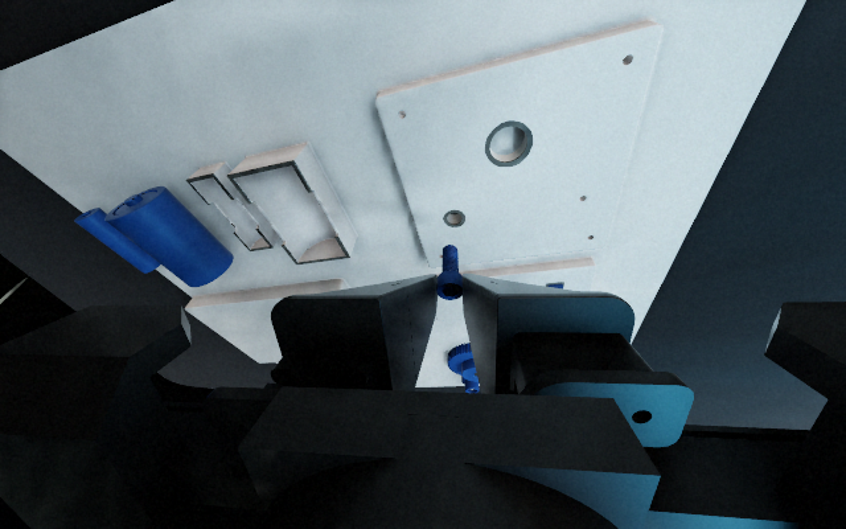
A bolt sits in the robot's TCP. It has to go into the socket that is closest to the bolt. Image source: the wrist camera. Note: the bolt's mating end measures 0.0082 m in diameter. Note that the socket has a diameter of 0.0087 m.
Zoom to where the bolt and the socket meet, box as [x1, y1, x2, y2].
[350, 150, 490, 290]
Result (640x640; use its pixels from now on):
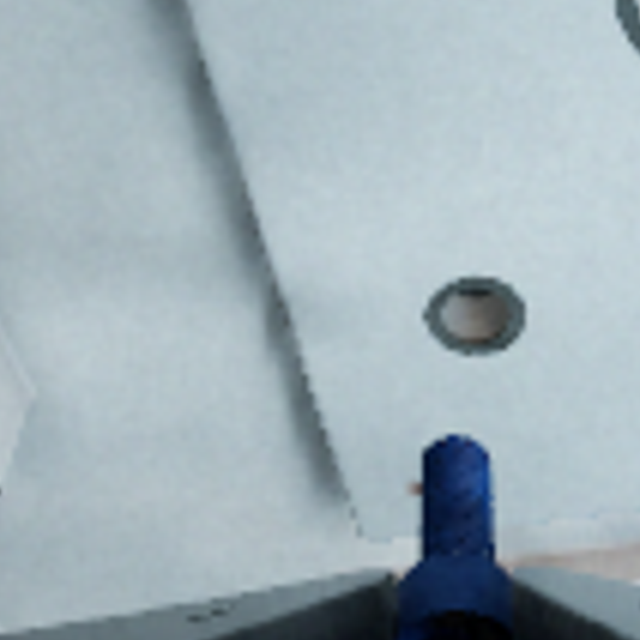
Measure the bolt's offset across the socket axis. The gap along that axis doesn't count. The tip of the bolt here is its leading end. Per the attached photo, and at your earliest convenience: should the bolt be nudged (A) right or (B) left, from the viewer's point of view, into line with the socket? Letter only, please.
A
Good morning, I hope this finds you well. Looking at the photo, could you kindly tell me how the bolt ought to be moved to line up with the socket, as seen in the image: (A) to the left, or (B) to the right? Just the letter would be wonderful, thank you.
B
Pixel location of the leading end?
(456, 461)
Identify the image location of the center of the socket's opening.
(475, 316)
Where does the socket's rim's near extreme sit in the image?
(475, 288)
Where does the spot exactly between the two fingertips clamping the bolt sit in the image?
(468, 602)
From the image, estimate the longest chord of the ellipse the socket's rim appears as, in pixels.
70 px
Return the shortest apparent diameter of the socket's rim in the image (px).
56 px
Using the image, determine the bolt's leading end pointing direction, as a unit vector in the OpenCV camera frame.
[0.07, -0.71, 0.70]
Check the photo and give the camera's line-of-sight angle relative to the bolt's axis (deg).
42 deg
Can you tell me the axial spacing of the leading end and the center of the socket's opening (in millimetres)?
25 mm
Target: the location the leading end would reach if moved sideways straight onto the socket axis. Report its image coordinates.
(477, 449)
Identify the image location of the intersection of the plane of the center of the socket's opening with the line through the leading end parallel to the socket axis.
(457, 328)
